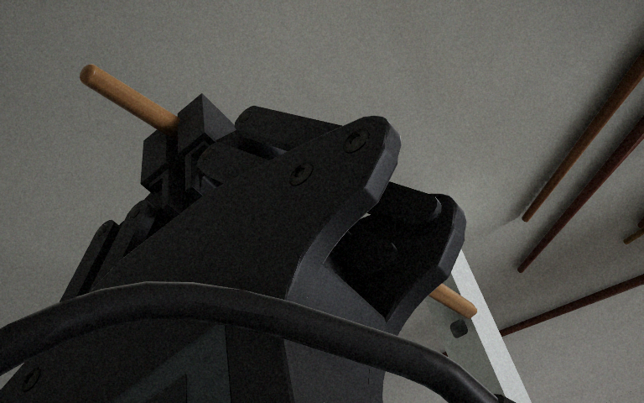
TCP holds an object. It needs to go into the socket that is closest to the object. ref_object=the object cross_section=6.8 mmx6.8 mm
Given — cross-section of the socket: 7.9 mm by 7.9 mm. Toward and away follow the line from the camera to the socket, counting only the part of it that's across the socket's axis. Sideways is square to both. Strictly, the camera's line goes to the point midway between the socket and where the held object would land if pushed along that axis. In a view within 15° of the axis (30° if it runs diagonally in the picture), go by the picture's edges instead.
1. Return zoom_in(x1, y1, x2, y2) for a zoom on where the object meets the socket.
zoom_in(410, 250, 510, 350)
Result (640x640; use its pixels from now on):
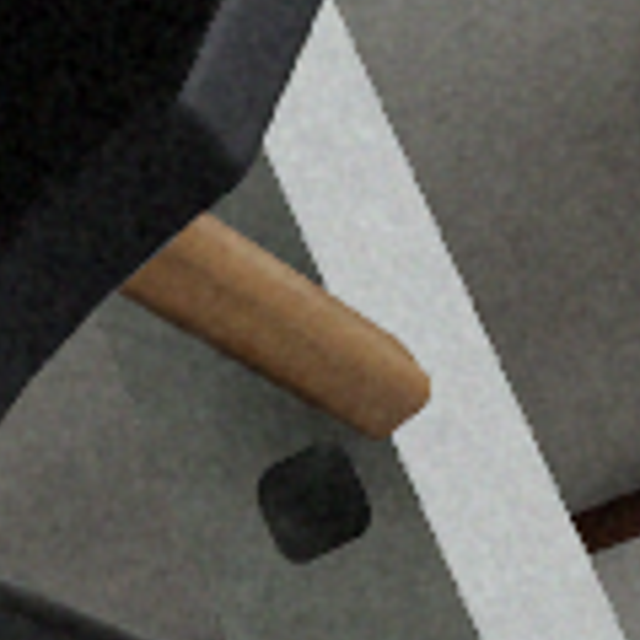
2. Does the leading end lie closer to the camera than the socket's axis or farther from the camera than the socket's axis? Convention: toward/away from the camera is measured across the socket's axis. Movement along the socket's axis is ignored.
closer
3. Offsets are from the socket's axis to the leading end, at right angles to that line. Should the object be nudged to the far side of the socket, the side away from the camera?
Yes
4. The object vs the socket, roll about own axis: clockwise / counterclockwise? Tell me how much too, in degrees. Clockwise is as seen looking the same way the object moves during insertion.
13 degrees counterclockwise
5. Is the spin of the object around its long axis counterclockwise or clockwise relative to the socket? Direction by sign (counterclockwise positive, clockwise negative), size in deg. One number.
13
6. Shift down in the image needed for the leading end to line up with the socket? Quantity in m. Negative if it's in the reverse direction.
0.0099
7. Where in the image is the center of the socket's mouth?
(313, 502)
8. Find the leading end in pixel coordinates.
(382, 389)
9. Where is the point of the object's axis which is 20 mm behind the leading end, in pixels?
(289, 331)
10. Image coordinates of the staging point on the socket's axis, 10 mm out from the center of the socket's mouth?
(264, 476)
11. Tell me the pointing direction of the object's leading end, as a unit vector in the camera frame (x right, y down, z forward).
[0.50, 0.33, 0.80]
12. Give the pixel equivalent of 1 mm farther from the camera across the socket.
12.7
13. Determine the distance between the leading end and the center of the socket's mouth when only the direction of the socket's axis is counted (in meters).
0.0039
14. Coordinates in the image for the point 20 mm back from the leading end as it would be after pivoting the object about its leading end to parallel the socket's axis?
(284, 328)
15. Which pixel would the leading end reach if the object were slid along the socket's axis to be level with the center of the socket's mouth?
(400, 400)
